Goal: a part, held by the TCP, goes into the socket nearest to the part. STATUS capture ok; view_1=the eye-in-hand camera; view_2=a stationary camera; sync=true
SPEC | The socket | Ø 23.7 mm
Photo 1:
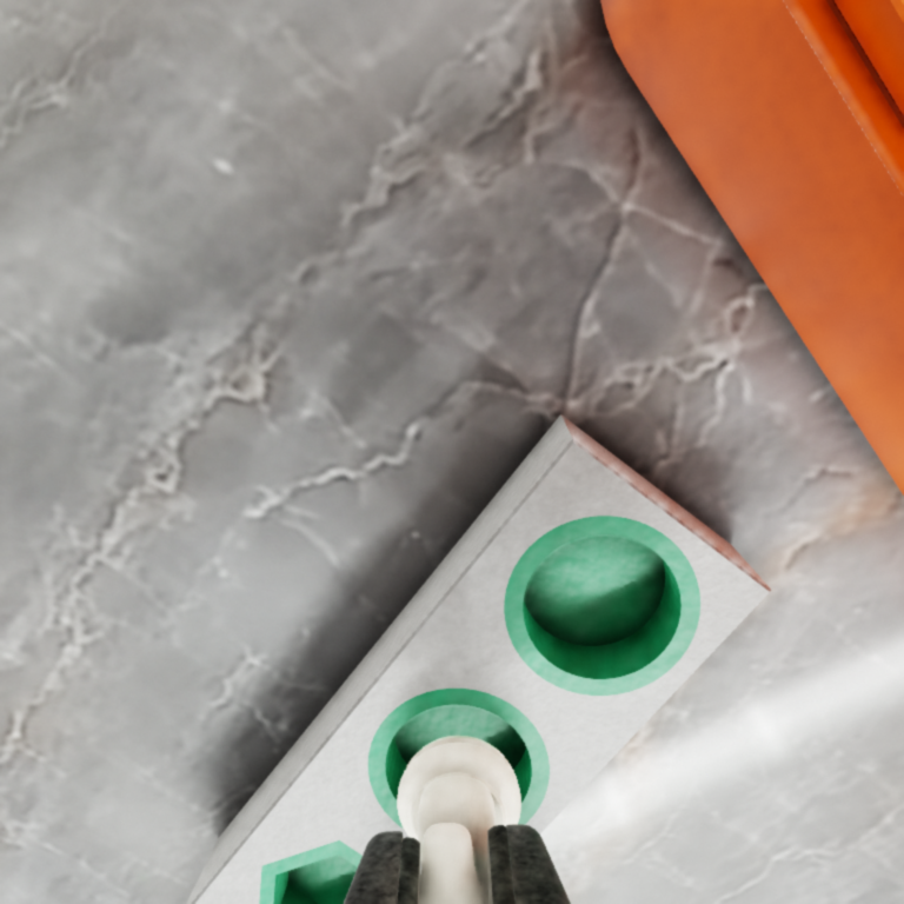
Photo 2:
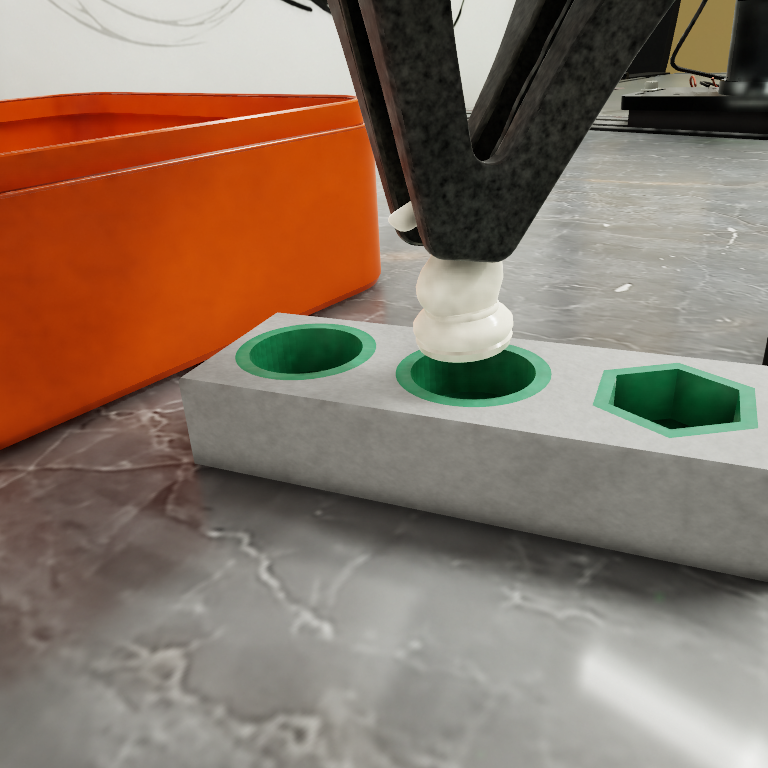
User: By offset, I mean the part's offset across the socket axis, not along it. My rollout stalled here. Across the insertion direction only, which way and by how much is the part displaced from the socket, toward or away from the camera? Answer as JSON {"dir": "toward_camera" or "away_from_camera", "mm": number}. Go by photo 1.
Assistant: {"dir": "toward_camera", "mm": 1.5}
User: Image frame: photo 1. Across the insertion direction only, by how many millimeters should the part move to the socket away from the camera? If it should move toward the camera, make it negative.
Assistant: +1.5 mm
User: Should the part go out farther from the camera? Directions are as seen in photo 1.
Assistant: Yes
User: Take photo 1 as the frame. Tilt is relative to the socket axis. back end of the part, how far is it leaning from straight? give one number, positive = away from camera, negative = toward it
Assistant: -4°
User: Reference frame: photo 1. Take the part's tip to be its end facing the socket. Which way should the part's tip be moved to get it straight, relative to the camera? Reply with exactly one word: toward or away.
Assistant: toward
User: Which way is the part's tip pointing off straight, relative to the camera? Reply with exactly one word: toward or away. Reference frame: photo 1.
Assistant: away
